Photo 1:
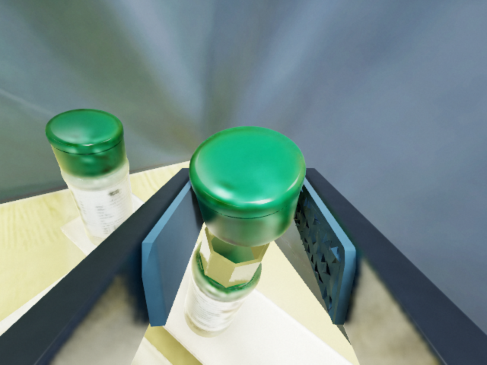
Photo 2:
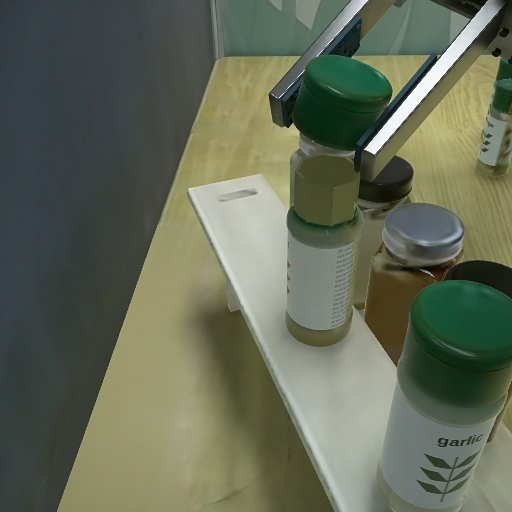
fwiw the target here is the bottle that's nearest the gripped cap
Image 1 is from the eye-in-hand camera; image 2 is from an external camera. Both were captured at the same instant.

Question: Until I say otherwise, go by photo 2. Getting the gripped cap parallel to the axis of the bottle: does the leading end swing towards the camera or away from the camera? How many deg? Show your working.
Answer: Leading end at [331, 126]
20 mm back along its center line: [347, 82]
If it were straight, that would be at [334, 79]
The difference has a component of 1.1 px towards the camera
At about 1.02 px/mm, that's 1.1 / 1.02 = 1.1 mm
Its top leans asin(1.1 / 20) = 3° that way, so its leading end points away from the camera
Answer: Towards, 3°
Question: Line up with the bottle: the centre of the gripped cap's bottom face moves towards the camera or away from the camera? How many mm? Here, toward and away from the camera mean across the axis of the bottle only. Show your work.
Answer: Photo 2: leading end at [331, 126], bottle at [328, 169]
Photo 1: leading end at [248, 204], bottle at [238, 235]
Let g be the gap along the axis, d the offset away from photo 2's camera, and s the offset to the right in photo 2
s ≈ 0.2 mm
In photo 2 it looks 17.2 mm out along the axis: 0.86 g + 0.51 d = 17.2
In photo 1 it looks 11.7 mm out along the axis: 0.57 g - 0.57 d - 0.59 s = 11.7
Solving: g = 20.3 mm, d = -0.5 mm
Answer: Away, 0.5 mm
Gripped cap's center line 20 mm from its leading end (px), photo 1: [247, 166]
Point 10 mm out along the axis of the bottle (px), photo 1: [243, 221]
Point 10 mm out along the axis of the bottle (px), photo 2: [329, 148]
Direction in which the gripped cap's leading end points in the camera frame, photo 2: [-0.22, 0.70, 0.68]
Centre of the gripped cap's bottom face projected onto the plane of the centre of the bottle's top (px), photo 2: [328, 169]
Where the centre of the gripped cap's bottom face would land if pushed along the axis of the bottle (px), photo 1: [237, 234]
